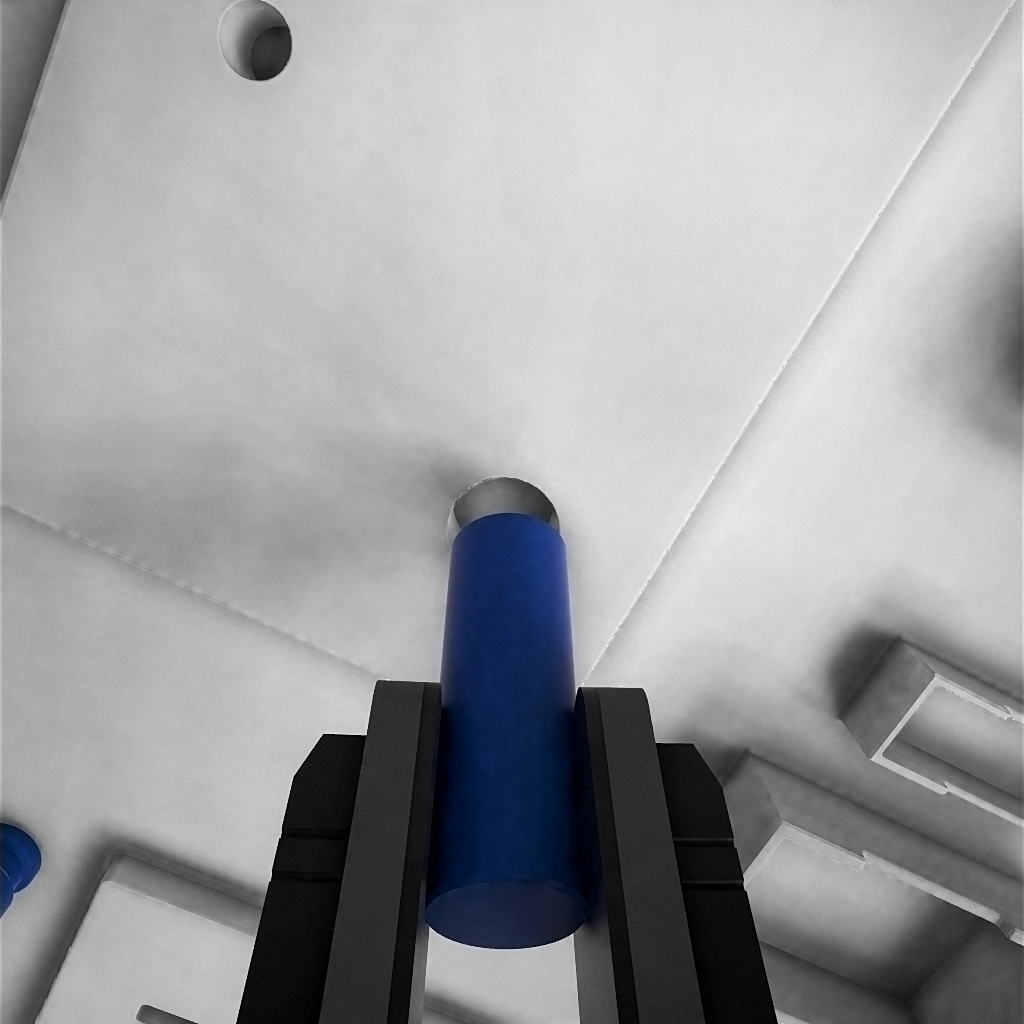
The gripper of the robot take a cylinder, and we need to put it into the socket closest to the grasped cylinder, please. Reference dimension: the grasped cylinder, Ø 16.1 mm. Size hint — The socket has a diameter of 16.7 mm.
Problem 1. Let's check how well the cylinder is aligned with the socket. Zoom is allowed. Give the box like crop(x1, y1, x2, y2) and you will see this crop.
crop(200, 410, 780, 990)
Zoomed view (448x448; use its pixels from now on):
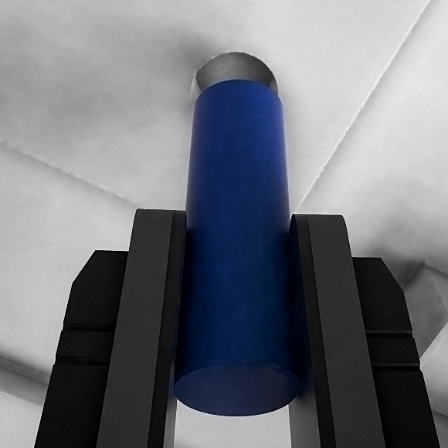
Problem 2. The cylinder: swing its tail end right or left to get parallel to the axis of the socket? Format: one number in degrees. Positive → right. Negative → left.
1
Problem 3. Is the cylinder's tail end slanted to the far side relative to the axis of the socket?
yes
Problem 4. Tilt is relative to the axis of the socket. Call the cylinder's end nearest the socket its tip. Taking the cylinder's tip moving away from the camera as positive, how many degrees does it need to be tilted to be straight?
23°
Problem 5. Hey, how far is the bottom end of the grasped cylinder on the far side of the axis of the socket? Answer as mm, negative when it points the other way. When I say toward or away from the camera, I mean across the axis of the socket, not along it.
-0.6
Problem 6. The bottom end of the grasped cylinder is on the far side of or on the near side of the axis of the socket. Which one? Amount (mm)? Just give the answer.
near side, 0.6 mm
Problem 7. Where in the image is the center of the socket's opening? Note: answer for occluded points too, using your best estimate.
(234, 93)
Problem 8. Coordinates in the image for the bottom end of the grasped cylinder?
(238, 110)
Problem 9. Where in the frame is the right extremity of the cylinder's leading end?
(283, 110)
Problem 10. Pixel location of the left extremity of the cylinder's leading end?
(193, 110)
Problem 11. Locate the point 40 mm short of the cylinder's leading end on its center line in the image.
(236, 321)
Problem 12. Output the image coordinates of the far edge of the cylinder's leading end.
(239, 141)
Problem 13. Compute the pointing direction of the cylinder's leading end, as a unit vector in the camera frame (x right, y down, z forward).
[0.01, -0.67, 0.75]
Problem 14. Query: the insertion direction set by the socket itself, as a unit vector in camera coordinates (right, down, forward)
[-0.01, -0.32, 0.95]
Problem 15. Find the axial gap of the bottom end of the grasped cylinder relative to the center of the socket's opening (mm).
10.9 mm
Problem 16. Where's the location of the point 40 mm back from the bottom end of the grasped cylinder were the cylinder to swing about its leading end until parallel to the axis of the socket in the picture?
(241, 230)
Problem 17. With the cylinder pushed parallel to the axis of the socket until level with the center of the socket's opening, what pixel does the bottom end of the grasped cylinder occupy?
(238, 90)
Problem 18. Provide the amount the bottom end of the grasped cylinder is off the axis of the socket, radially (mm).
1.0 mm
